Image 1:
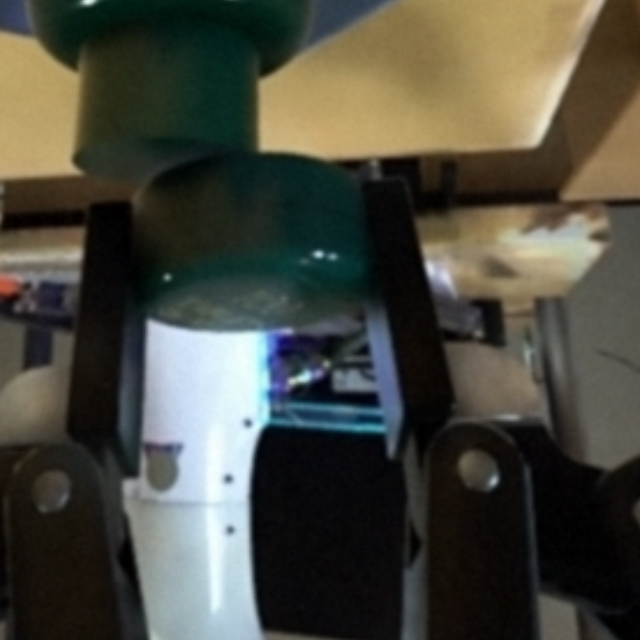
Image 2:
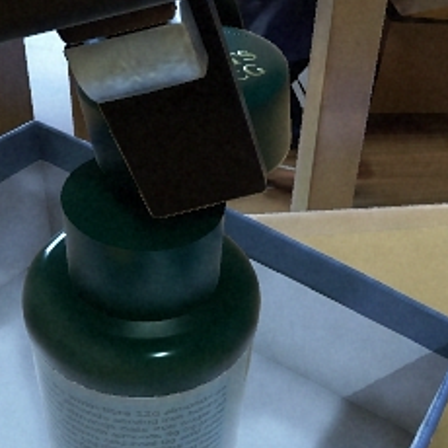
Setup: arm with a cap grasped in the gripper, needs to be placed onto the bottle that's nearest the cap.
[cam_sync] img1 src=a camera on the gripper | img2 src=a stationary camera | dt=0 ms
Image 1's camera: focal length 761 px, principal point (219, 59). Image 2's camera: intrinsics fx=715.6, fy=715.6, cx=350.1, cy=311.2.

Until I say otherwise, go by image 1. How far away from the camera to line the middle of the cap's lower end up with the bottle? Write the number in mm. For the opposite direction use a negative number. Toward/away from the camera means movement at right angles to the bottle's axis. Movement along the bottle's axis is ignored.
-8
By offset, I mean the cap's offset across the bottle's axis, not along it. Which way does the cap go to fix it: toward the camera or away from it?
Toward the camera, 8 mm.
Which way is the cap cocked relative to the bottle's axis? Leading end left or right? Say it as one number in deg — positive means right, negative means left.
-3.3
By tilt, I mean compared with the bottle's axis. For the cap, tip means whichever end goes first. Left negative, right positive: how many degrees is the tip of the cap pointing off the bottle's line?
-3.3°
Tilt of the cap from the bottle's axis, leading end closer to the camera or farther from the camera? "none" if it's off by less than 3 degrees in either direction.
farther
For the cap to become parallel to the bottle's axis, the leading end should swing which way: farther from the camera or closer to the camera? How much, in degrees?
10.4 degrees closer
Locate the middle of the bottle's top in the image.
(166, 165)
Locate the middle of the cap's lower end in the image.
(246, 200)
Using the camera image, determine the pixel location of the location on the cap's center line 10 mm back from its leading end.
(251, 256)
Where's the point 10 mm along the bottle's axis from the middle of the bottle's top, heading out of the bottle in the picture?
(163, 225)
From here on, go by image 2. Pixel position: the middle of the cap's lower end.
(195, 145)
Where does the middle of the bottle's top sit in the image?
(145, 196)
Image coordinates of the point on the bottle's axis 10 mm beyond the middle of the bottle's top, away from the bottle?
(145, 154)
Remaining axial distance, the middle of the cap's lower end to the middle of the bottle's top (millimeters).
4 mm
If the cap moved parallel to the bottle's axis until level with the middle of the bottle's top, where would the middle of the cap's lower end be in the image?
(194, 160)
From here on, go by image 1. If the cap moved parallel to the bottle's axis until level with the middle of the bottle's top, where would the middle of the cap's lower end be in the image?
(246, 178)
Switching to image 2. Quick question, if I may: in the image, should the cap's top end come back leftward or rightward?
It should come back 10.0° rightward.
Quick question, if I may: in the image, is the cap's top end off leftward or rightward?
It is off 10.0° leftward.
